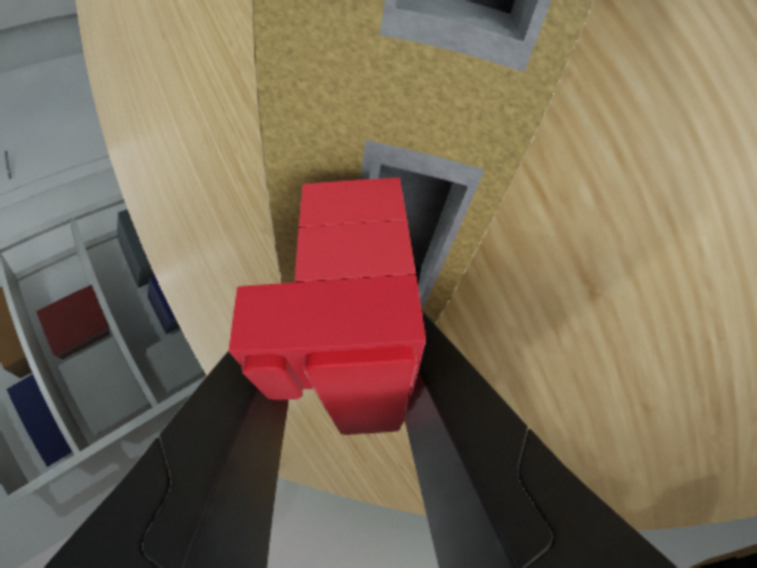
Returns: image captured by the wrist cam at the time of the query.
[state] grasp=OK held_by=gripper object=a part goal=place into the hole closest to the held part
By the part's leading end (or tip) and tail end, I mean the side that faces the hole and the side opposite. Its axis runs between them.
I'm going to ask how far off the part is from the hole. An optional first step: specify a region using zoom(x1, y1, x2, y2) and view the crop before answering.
zoom(250, 60, 670, 480)
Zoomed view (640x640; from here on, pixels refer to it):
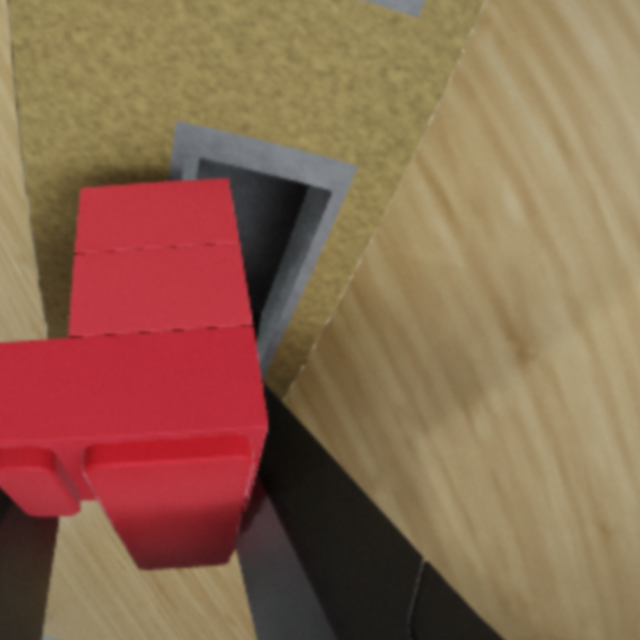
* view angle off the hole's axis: 51 deg
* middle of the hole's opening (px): (224, 299)
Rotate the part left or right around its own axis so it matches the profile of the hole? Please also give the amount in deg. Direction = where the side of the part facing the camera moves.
8 deg right
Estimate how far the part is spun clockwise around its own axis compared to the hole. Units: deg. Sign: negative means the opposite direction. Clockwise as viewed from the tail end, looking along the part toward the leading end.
-8
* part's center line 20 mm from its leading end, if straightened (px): (128, 443)
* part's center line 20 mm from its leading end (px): (173, 447)
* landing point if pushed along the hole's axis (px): (177, 274)
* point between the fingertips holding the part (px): (154, 389)
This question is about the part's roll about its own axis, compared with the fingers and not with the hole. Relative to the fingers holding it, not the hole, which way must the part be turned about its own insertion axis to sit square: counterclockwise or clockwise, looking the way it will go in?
Clockwise
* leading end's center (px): (165, 313)
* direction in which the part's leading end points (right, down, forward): [-0.07, -0.83, 0.55]
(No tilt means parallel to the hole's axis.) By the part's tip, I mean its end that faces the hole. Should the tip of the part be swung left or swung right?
It should be swung right.
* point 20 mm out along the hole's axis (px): (198, 415)
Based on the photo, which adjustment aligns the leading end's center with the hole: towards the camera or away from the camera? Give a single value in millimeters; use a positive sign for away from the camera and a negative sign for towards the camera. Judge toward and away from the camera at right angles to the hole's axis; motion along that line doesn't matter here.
2.8
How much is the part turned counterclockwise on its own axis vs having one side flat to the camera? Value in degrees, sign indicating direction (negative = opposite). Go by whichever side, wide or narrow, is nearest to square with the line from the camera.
1
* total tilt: 16 deg
